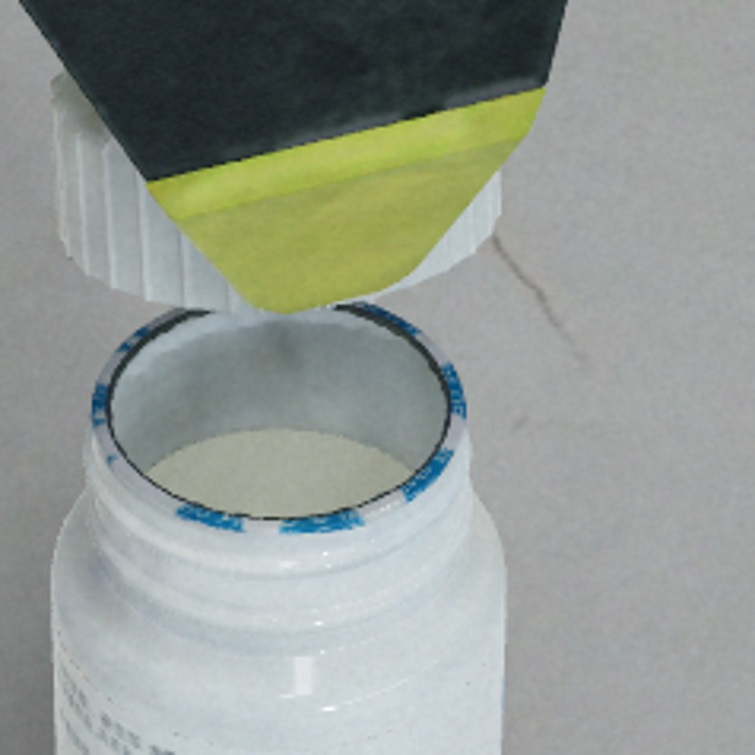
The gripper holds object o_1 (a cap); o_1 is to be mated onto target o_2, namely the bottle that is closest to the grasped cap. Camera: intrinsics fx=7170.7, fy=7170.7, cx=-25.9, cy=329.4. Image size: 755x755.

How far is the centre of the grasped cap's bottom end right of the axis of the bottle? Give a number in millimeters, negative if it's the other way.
+0.2
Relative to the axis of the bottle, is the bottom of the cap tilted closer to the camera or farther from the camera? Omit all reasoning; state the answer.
closer
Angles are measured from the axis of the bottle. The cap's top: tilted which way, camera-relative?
Away from the camera.
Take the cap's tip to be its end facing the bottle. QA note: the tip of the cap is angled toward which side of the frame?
Right
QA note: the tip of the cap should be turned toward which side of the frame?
Left
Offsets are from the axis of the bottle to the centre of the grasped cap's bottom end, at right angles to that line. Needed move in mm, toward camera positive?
12.9 mm
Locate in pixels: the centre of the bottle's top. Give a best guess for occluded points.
(277,404)
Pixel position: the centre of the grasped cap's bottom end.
(279,218)
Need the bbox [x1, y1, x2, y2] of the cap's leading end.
[58, 126, 500, 314]
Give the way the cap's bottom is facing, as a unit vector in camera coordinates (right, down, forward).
[0.08, 0.90, 0.43]
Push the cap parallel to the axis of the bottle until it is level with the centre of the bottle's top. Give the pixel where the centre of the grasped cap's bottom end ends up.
(279,316)
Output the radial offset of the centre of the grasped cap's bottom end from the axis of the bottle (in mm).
12.9 mm
